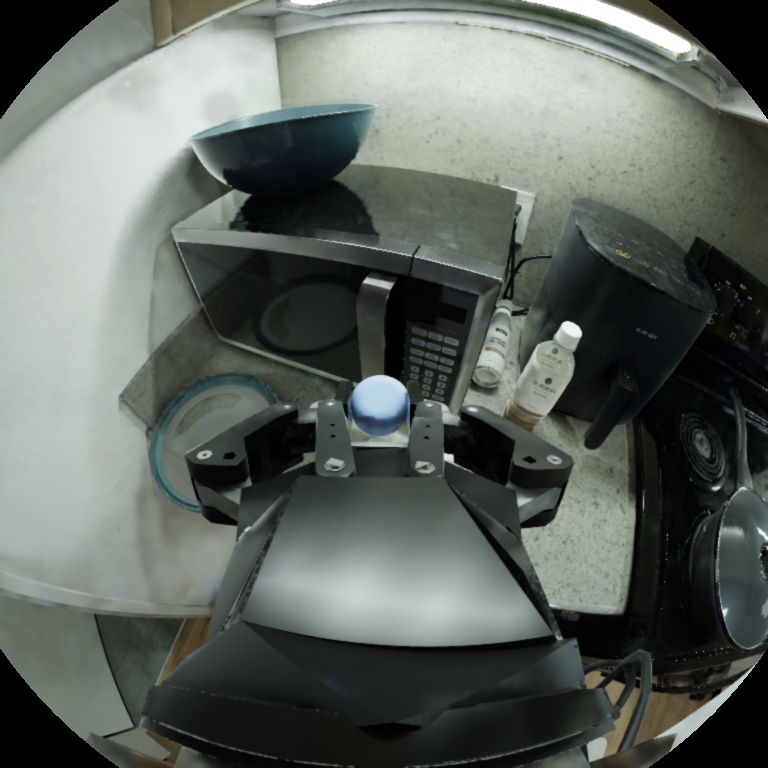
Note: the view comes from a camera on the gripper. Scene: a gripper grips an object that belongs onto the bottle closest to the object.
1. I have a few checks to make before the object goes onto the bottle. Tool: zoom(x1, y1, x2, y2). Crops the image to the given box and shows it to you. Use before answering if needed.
zoom(320, 370, 460, 510)
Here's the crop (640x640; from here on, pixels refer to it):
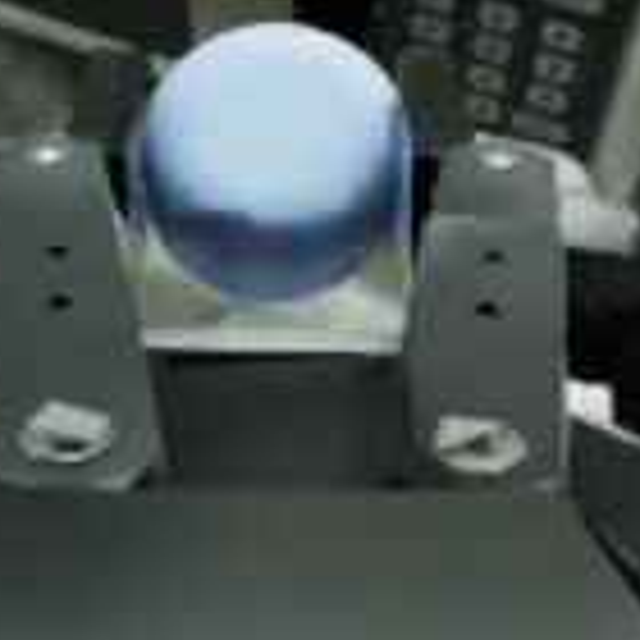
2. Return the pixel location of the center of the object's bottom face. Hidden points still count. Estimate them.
x=274, y=184
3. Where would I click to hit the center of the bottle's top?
x=276, y=386
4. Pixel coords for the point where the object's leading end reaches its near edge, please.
x=275, y=305
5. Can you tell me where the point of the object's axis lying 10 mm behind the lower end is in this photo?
x=275, y=148
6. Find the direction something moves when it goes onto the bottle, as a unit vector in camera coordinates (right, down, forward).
[-0.01, 0.60, 0.80]
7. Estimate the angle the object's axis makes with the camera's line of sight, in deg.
26.0
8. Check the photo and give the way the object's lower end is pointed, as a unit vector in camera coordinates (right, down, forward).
[-0.01, 0.51, 0.86]
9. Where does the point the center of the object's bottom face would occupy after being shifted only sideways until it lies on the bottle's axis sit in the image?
x=274, y=270
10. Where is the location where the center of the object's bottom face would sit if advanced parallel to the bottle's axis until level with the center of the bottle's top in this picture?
x=275, y=310
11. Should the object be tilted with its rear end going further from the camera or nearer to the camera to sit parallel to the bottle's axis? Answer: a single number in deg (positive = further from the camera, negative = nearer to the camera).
+6.3
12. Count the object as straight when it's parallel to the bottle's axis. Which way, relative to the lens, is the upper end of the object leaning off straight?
Toward the lens
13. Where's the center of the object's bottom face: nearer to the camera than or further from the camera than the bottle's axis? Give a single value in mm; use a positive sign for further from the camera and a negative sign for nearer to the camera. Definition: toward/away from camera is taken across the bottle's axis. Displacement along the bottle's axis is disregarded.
+12.3
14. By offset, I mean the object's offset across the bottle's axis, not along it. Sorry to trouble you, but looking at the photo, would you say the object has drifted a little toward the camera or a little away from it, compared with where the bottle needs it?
away
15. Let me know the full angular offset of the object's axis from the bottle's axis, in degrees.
6.3
